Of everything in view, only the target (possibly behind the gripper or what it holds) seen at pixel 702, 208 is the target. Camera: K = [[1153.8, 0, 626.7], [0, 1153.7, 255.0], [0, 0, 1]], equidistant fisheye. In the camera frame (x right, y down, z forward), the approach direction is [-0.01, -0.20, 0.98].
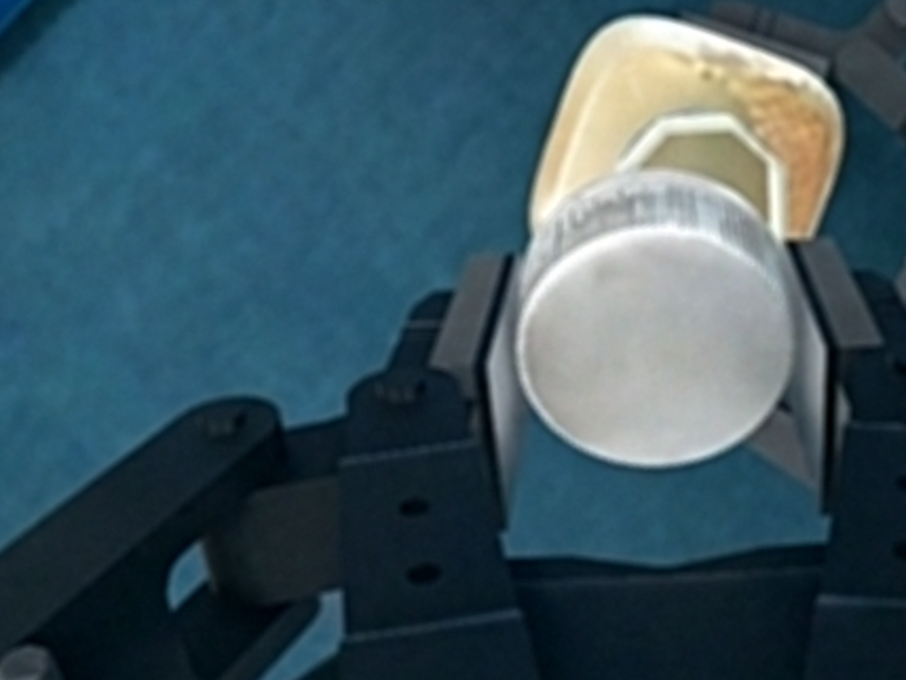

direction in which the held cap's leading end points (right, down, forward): [0.00, -0.43, 0.90]
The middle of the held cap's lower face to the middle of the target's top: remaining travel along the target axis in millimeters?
Unclear from nearly end-on: about 35 to 56 mm. A look from the side would settle it.
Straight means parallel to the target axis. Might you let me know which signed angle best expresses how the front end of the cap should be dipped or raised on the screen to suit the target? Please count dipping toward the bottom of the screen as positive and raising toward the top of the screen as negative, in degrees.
+14°
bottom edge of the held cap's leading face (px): [652, 403]
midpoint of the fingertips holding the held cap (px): [655, 327]
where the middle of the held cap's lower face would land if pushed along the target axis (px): [647, 239]
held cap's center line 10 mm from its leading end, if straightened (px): [655, 309]
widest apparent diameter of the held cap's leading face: 264 px
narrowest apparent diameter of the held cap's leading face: 233 px
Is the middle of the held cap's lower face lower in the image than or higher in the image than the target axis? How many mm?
5.5 mm lower
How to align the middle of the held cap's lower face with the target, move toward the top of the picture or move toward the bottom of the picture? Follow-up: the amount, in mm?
5.5 mm up
